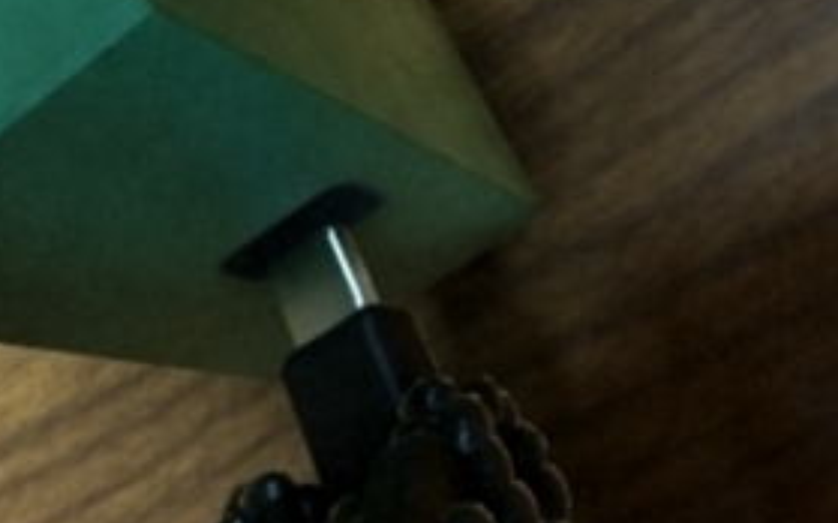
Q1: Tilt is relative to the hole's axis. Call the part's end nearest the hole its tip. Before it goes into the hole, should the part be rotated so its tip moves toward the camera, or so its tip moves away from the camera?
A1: It should be rotated so its tip moves away from the camera.

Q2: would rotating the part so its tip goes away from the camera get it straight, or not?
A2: yes

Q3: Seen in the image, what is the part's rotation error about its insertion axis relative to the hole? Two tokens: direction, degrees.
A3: anticlockwise 10.5

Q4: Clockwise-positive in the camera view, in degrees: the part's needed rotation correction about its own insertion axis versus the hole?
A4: 10.5°

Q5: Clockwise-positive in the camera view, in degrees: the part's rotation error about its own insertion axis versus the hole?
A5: -10.5°
